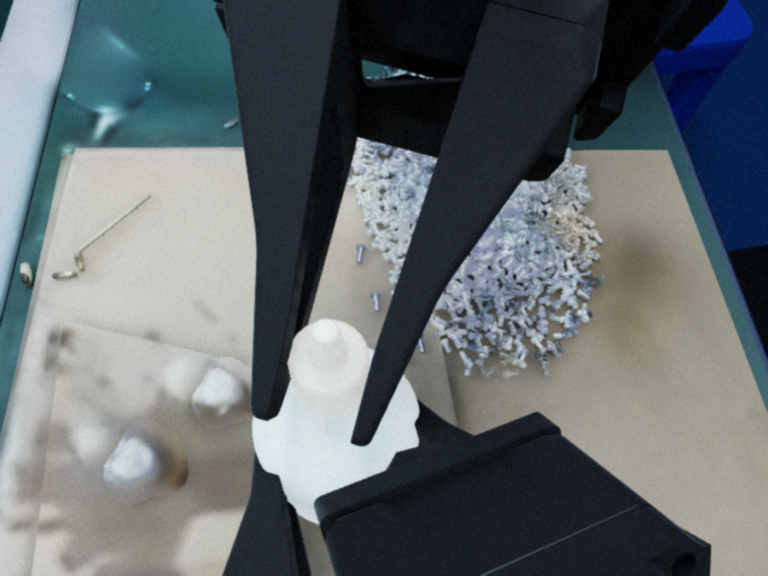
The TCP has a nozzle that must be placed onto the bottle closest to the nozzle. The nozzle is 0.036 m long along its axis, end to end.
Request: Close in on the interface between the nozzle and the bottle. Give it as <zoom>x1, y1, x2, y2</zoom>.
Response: <zoom>270, 260, 450, 440</zoom>
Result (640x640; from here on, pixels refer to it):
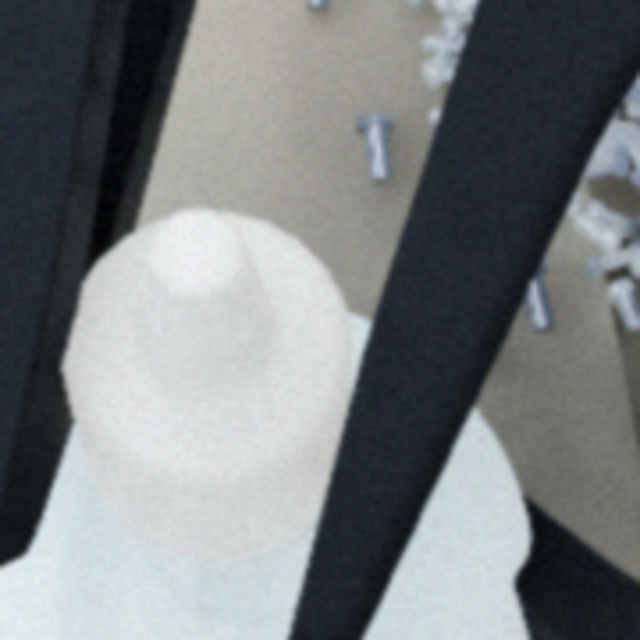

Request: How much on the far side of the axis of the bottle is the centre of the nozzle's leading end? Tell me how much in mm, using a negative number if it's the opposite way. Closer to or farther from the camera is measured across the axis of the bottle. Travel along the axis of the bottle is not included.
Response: 2

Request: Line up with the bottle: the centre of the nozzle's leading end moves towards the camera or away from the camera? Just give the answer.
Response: towards

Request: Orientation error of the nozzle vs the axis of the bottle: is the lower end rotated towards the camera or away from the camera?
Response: away

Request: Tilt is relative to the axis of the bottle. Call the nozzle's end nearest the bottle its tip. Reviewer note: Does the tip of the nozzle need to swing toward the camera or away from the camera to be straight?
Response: The tip needs to swing 5.7° toward the camera.

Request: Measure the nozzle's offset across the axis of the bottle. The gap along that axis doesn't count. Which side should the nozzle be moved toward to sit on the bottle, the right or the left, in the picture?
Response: right
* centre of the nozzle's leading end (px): (217, 426)
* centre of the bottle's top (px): (240, 471)
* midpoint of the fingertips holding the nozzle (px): (149, 602)
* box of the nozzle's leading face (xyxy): [82, 297, 349, 560]
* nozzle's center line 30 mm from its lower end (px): (213, 299)
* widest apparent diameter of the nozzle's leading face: 270 px
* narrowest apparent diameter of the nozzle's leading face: 263 px
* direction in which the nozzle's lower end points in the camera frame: [-0.08, 0.36, 0.93]
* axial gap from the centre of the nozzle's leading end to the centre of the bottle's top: 4 mm
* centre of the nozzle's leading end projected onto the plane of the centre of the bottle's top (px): (217, 442)
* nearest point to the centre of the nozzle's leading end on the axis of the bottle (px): (240, 455)
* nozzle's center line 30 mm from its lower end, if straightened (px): (211, 244)
